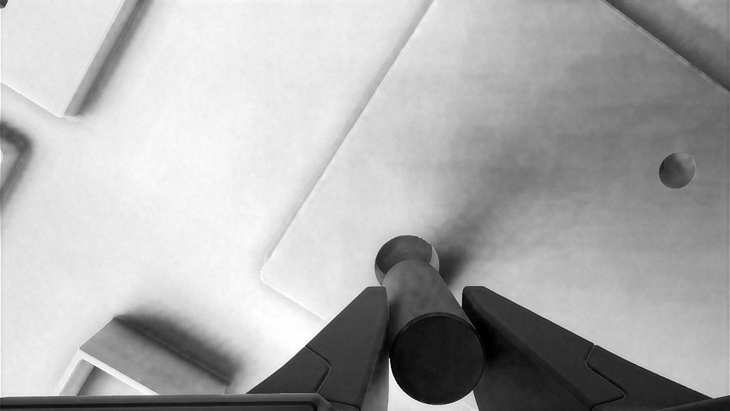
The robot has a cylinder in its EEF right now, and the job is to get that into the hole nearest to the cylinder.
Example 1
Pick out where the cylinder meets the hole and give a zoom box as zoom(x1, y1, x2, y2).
zoom(280, 141, 550, 411)
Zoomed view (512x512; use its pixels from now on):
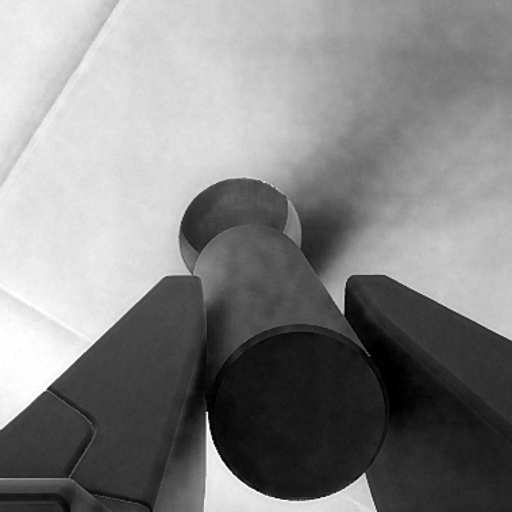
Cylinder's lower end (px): (251, 281)
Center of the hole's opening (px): (240, 237)
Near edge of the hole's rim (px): (224, 180)
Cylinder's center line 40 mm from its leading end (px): (286, 380)
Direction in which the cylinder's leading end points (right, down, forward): [0.00, -0.08, 1.00]
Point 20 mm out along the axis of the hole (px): (254, 288)
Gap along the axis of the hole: 2.0 mm
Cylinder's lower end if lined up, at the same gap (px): (241, 242)
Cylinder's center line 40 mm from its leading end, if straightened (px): (289, 420)

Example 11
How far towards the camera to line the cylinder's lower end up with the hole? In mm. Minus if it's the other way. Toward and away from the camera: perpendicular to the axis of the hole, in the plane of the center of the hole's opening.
5.8

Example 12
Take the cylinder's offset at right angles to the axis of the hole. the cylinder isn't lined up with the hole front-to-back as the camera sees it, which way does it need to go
forward, toward the camera

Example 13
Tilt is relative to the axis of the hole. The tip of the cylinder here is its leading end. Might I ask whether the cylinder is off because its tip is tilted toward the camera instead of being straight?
No

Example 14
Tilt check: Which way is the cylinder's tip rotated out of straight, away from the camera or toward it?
The tip is rotated 5.9° away from the camera.
